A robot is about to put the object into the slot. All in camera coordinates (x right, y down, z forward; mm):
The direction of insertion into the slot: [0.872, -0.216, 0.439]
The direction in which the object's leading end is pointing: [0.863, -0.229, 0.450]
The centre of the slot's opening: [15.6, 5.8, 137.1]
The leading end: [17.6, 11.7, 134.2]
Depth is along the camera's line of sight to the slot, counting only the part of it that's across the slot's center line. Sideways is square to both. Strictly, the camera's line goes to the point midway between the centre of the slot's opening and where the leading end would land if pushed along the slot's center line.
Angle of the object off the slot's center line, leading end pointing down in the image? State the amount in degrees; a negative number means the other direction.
-1
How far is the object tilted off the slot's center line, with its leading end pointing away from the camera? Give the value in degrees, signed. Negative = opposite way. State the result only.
1
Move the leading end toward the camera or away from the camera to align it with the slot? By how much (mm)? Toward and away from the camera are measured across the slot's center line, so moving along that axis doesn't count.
away, 2.2 mm
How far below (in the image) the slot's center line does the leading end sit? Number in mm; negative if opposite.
6.5
